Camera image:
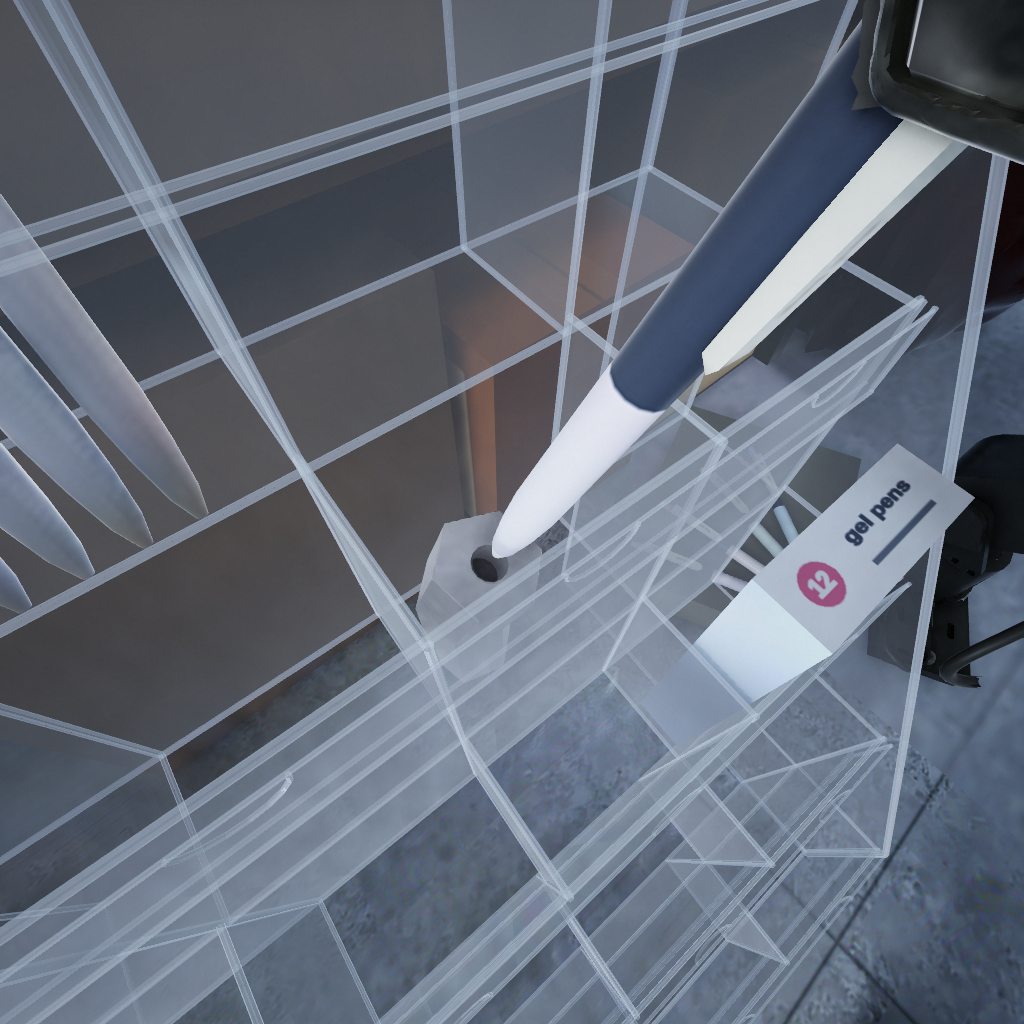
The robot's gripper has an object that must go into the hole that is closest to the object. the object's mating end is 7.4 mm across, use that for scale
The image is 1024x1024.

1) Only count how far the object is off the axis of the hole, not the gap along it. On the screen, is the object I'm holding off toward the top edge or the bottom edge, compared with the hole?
top
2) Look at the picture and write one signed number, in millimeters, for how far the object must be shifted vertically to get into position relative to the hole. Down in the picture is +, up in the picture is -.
+2 mm
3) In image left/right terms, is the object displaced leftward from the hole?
No
